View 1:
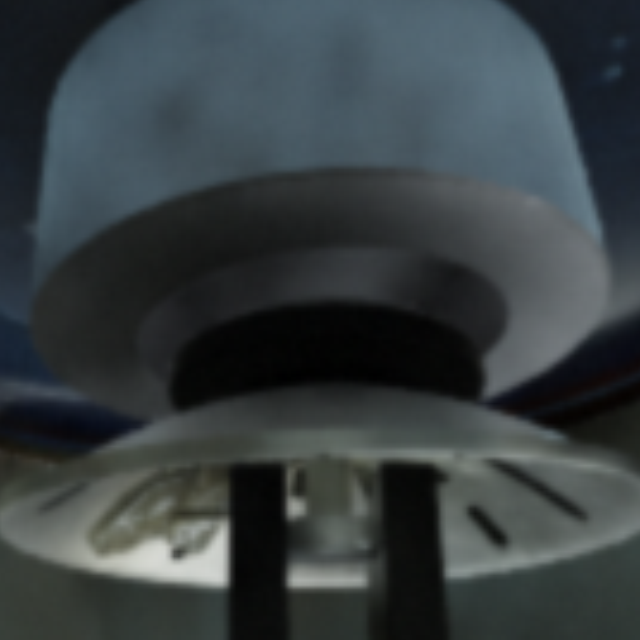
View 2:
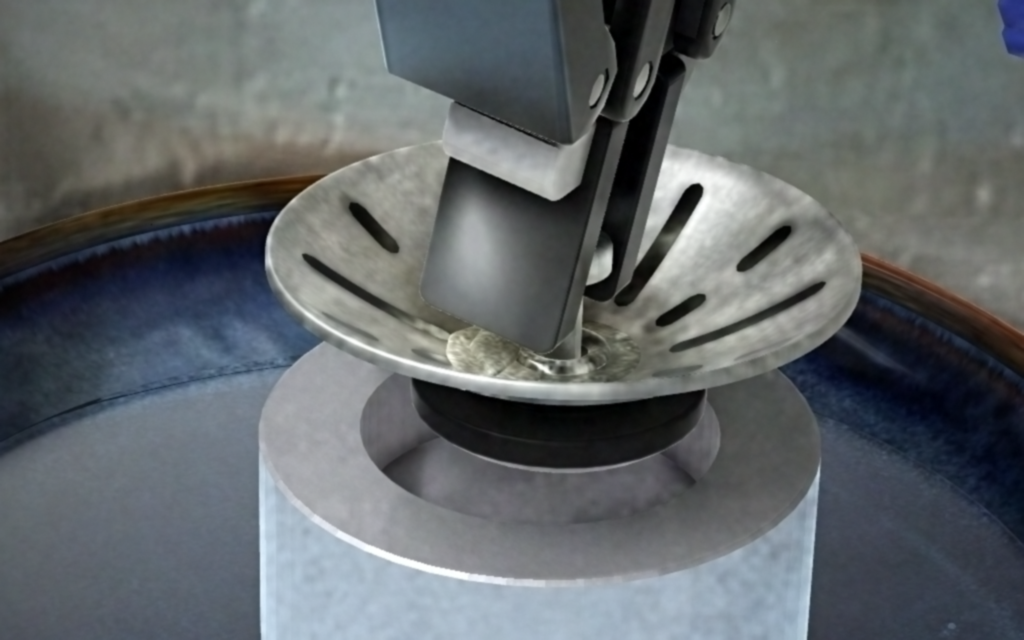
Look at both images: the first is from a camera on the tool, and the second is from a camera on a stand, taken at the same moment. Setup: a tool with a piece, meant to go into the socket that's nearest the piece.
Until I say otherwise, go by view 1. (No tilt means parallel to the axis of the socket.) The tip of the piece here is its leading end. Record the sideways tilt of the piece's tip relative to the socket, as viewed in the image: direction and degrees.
Right, 3°
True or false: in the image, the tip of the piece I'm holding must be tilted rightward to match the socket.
False
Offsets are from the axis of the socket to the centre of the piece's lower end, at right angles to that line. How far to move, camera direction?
2.5 mm away from the camera.
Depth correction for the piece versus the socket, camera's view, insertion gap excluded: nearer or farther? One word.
farther
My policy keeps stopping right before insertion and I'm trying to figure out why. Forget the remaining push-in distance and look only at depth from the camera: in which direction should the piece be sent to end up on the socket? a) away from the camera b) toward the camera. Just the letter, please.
a
